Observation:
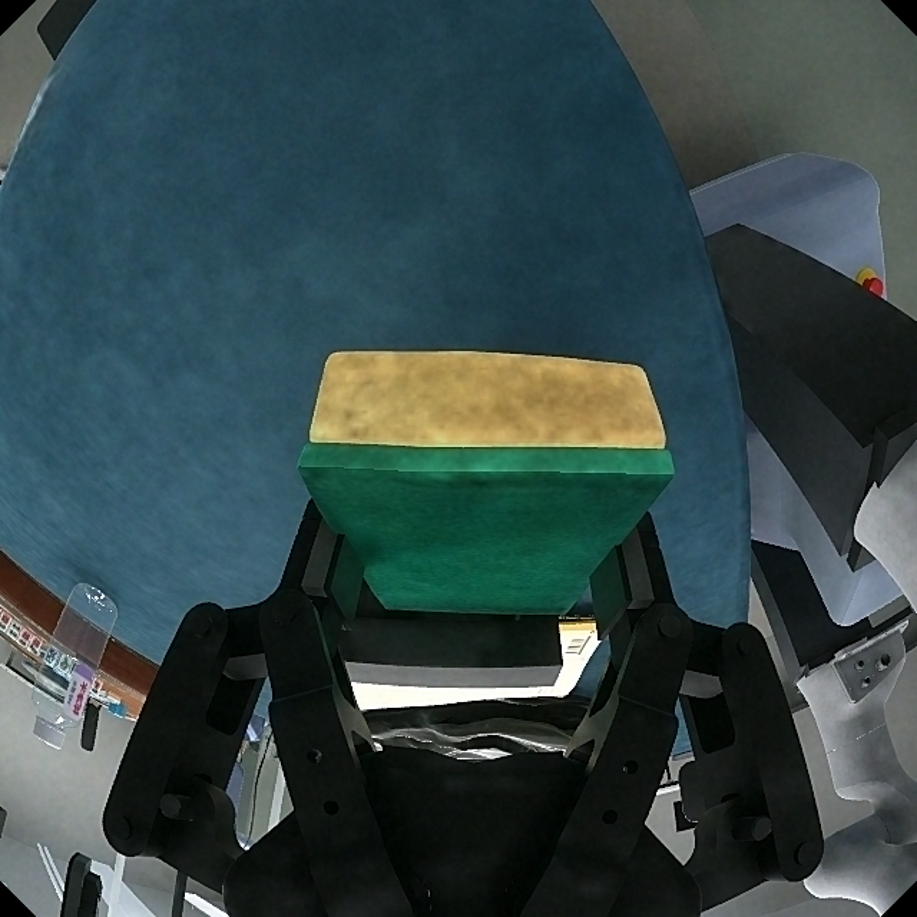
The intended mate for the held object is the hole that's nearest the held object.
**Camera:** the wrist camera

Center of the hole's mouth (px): (425, 585)
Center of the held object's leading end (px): (475, 581)
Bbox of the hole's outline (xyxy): [329, 551, 520, 620]
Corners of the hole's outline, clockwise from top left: (344, 551), (516, 553), (520, 620), (329, 615)
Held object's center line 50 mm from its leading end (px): (478, 527)
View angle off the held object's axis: 17 degrees
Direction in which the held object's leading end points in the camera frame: [0.02, 0.55, 0.83]
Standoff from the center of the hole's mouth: 4.9 mm
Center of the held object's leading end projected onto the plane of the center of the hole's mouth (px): (475, 588)

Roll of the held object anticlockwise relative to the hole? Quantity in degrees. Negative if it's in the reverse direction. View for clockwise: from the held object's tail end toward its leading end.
-1

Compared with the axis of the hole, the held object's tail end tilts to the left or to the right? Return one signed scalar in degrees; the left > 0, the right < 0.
1

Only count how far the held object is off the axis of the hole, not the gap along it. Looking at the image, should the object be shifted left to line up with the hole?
Yes

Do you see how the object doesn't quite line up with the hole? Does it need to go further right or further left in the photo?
It needs to go further left.

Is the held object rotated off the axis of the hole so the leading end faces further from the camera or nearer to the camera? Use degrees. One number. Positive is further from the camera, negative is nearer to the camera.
16

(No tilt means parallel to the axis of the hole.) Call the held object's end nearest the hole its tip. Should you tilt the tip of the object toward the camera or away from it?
toward

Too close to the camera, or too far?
Too close.

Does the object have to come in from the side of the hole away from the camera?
No
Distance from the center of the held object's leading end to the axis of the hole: 19.6 mm
